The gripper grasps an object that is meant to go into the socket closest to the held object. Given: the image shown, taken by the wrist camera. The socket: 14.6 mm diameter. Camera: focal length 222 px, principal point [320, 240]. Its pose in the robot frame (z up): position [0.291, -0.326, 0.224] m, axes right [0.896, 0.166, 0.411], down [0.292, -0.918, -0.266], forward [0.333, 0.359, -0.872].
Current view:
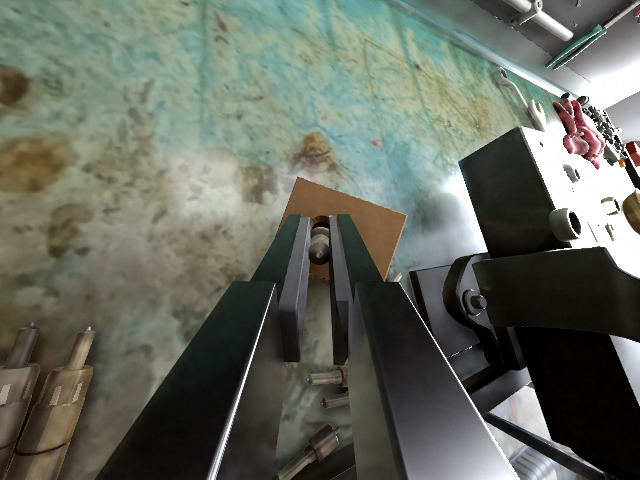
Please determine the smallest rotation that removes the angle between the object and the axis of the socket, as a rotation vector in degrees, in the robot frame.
[-6, -1, -3]
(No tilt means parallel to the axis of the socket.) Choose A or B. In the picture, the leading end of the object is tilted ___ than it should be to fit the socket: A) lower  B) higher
B
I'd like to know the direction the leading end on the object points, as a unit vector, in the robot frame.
[0.32, 0.43, -0.84]
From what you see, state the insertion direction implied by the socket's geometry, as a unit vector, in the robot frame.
[0.36, 0.33, -0.87]
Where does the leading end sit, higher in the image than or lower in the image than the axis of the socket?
Lower
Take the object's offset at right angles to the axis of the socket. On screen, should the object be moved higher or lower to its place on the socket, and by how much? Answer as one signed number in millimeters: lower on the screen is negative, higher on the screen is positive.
+6 mm
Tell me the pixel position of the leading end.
[320, 241]
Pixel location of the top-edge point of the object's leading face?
[320, 226]
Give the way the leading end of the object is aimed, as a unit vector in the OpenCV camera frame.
[0.01, -0.08, 1.00]
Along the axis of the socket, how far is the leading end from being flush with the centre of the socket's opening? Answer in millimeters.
Unclear when looking along the axis: roughly 0 to 11 mm. A side view would help.
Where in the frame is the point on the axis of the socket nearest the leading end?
[321, 228]
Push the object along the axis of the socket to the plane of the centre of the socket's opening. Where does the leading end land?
[320, 241]
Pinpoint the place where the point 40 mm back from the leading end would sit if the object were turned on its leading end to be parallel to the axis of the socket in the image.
[319, 237]
